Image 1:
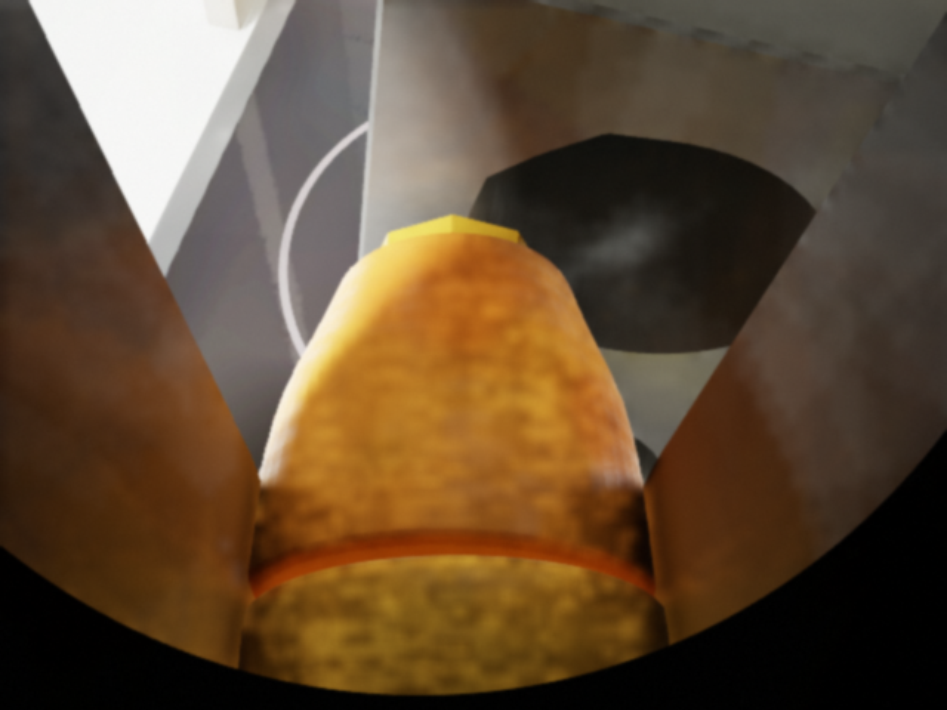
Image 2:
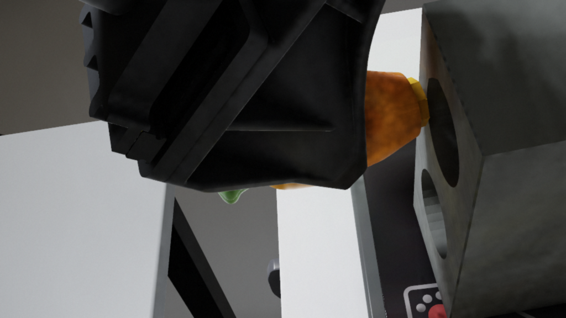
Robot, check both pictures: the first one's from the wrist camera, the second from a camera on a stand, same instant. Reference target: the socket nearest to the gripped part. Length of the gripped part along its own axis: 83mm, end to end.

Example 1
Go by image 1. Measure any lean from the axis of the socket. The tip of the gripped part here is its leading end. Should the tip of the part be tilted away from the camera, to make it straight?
No
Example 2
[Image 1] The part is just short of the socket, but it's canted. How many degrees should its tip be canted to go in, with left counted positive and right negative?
-8.7°
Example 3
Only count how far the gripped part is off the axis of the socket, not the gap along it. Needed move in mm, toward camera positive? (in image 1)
2.9 mm
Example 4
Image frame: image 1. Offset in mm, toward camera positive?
-2.9 mm
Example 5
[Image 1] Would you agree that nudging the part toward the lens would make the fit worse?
No
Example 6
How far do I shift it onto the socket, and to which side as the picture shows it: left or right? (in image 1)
19.5 mm to the right
